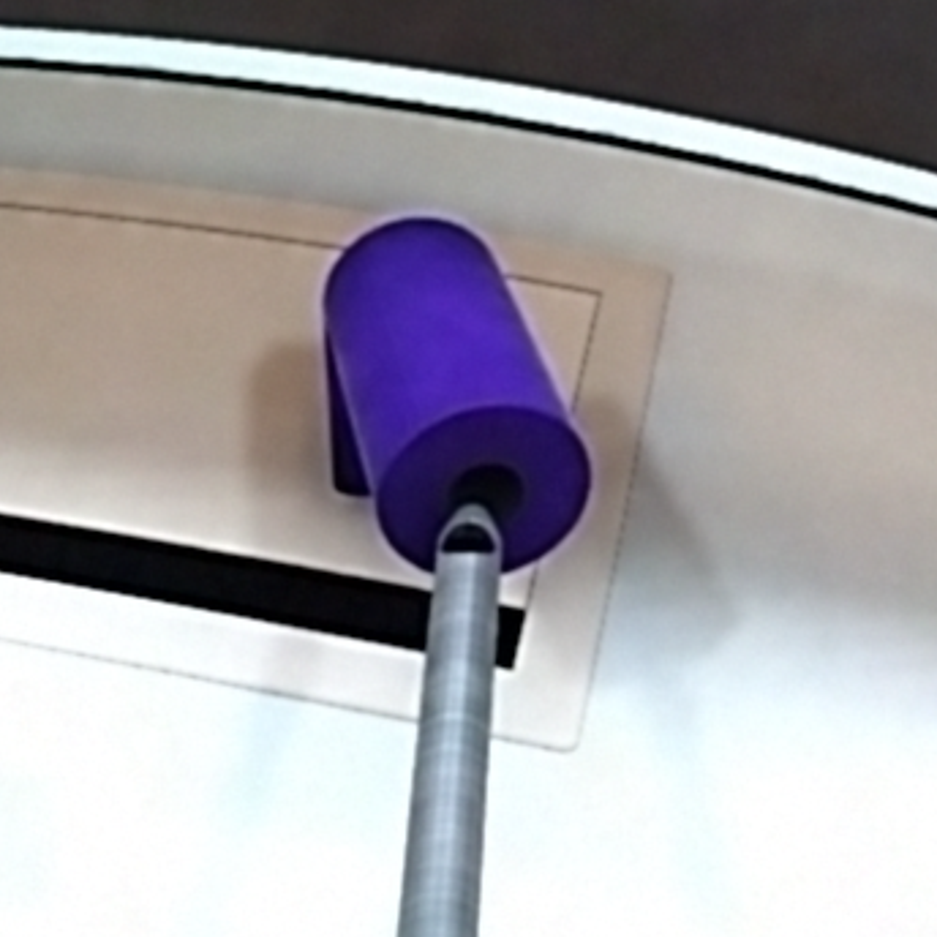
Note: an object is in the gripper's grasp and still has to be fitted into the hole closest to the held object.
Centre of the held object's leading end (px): (472, 517)
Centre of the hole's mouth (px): (486, 496)
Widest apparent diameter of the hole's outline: 80 px
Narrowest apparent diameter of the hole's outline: 61 px
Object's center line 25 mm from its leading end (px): (461, 640)
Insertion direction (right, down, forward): [-0.24, -0.74, 0.62]
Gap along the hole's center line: 8 mm
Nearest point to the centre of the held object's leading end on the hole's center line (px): (498, 530)
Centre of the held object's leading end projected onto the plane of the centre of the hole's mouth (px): (460, 482)
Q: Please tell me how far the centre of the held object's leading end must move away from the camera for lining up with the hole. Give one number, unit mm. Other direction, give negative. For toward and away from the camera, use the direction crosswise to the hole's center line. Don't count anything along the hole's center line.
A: 4
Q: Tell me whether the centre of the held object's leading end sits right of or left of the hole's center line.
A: Left
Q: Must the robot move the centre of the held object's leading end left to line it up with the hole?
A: No
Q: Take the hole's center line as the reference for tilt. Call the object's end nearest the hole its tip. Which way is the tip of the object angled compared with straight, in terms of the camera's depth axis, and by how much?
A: Away from the camera, 7°
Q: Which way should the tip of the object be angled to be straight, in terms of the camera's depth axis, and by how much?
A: Toward the camera, 7°
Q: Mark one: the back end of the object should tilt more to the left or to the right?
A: right
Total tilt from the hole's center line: 15°
